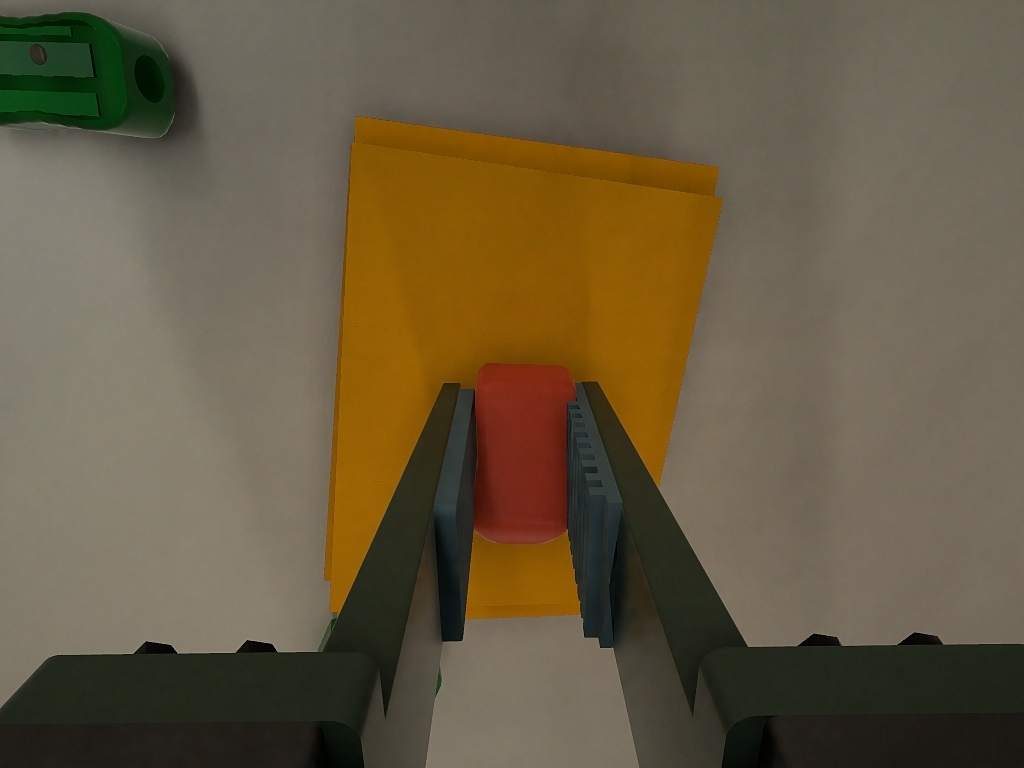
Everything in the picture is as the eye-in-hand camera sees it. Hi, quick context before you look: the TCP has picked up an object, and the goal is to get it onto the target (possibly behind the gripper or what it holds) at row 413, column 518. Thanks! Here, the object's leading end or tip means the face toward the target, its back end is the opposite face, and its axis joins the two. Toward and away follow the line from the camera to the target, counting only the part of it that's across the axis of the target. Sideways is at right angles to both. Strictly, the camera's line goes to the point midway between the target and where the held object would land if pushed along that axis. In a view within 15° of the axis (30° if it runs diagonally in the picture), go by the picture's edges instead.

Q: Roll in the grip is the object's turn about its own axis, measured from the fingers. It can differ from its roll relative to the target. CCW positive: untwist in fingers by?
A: +3.4°
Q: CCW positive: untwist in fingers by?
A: +3.4°
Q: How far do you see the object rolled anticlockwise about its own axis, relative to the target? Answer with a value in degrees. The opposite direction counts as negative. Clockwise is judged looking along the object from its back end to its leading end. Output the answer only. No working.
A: 5.3
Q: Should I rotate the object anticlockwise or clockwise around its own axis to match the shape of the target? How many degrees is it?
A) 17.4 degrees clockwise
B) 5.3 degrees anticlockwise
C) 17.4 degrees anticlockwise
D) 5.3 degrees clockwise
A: D
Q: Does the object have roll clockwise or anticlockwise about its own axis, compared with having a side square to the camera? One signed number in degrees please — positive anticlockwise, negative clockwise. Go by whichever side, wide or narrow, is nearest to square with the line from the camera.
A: -7.0
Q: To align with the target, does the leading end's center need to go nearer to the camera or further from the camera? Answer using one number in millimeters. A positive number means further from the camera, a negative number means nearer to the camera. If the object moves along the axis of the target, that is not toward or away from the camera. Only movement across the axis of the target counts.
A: -3.2
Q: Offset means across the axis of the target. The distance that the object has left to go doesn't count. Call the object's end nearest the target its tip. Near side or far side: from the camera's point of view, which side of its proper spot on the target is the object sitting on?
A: Far side
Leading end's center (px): (520, 438)
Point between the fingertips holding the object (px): (521, 437)
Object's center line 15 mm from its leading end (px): (522, 477)
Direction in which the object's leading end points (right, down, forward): [-0.02, -0.40, 0.92]
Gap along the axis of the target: 4.7 mm
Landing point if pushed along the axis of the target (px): (515, 430)
